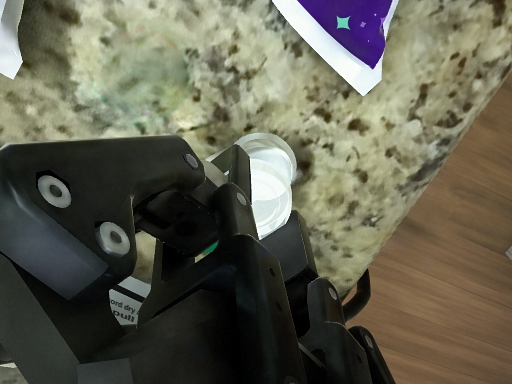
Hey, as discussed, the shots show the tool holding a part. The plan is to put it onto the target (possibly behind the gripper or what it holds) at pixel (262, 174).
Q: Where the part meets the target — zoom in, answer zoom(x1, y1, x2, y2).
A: zoom(180, 110, 330, 260)
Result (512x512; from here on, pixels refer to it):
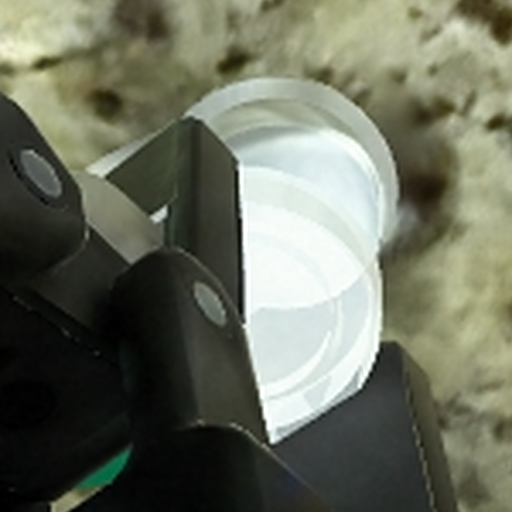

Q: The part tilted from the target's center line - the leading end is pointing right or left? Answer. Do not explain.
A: right

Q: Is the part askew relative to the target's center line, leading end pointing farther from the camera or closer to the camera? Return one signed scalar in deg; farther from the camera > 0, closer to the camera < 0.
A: -2

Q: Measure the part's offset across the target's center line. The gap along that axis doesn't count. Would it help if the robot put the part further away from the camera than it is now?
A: Yes

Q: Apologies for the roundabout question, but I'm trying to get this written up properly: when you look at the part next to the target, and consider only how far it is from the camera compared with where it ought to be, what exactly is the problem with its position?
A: It's too close to the camera

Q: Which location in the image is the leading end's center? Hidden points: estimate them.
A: (238, 294)

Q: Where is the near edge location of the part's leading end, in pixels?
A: (223, 165)

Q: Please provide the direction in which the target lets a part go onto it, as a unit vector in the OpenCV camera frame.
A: [-0.05, -0.47, 0.88]

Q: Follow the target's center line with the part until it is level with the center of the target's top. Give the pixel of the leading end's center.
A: (232, 209)

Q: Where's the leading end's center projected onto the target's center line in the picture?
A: (291, 305)

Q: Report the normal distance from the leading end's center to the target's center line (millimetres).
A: 6.2 mm

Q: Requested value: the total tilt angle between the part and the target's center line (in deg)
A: 5°
